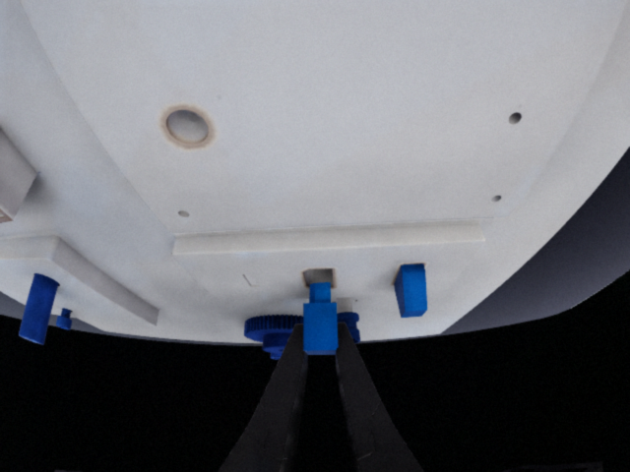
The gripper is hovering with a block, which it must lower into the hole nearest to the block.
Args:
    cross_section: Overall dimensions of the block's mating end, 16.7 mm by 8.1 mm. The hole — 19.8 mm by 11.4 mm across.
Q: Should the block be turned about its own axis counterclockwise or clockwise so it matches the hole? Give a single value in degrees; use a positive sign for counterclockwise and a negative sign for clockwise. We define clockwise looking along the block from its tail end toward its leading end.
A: +4

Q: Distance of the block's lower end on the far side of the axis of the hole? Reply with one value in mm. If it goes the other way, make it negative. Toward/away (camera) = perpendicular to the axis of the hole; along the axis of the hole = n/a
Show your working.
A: Leading end at [319, 288], hole at [318, 279]
Gap along the axis ≈ 4.0 mm
Pushed straight in, it lands at [319, 279]
Its miss has a component of 0.4 px farther from the camera
Scale that way ≈ 0.94 px/mm
Offset = 0.4 / 0.94 = 0.4 mm
Answer: +0.4

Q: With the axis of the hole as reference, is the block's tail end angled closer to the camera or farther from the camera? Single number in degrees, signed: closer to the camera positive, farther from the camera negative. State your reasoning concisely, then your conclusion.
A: If it were straight, the block would be seen about 69° from end-on
It's seen about 73° from end-on
Its tail end leans 73 - 69 = 4° farther from the camera, so its leading end points closer to the camera
Answer: -4

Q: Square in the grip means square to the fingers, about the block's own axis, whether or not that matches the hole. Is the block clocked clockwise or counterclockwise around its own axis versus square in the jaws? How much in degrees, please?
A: Clockwise, 3 degrees

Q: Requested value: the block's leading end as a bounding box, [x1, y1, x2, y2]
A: [309, 282, 330, 294]

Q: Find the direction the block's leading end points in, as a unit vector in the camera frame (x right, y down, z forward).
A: [-0.01, -0.89, 0.45]

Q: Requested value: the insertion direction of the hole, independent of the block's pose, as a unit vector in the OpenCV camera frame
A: [-0.01, -0.86, 0.51]

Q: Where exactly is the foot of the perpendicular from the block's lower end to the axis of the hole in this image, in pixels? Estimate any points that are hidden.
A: [319, 288]

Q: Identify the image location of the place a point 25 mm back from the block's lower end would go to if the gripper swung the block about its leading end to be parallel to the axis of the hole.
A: [321, 350]

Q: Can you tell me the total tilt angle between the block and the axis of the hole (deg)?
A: 4 degrees
